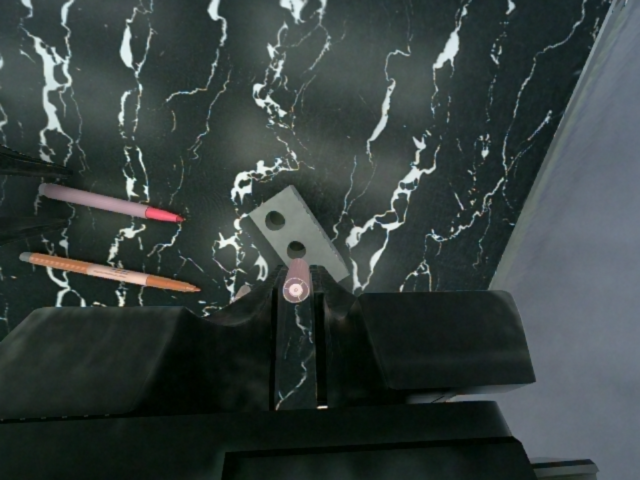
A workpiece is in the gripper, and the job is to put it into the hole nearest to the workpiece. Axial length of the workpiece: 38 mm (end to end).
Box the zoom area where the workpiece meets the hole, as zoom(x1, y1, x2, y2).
zoom(240, 210, 350, 320)
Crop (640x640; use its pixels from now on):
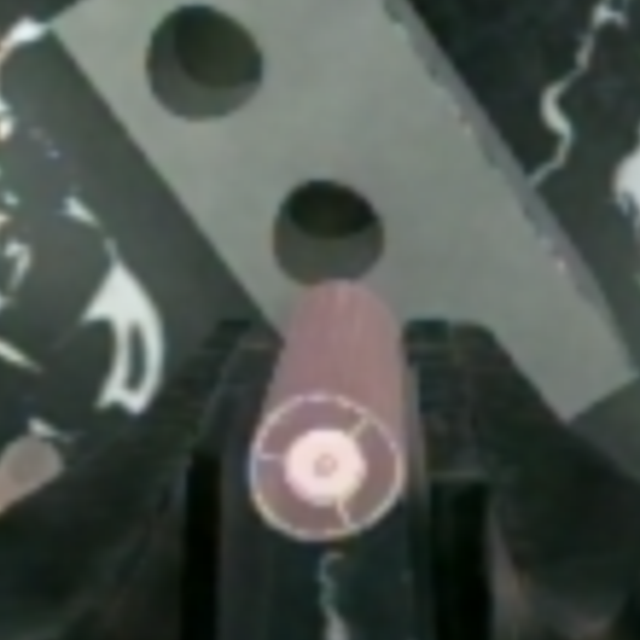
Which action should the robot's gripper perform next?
Tilt the workpiece's rear end 4 deg away from the camera, pivoting on its leading end. Move the workpiece 0.0034 m left and 0.0024 m towards the camera. Then push it straight in.
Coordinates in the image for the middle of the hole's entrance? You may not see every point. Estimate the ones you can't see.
[326, 235]
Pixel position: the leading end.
[342, 334]
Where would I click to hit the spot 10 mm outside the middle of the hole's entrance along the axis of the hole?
[322, 258]
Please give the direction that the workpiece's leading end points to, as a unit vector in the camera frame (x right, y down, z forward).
[-0.05, -0.17, 0.98]
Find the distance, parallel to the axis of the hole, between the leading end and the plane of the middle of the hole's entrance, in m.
Can't tell exactly from this far: probably 0.0200 to 0.0390 m. A closer look would help.
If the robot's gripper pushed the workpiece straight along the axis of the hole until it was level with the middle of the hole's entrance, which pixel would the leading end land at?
[350, 257]
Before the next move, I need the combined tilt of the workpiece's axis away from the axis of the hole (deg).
4 deg
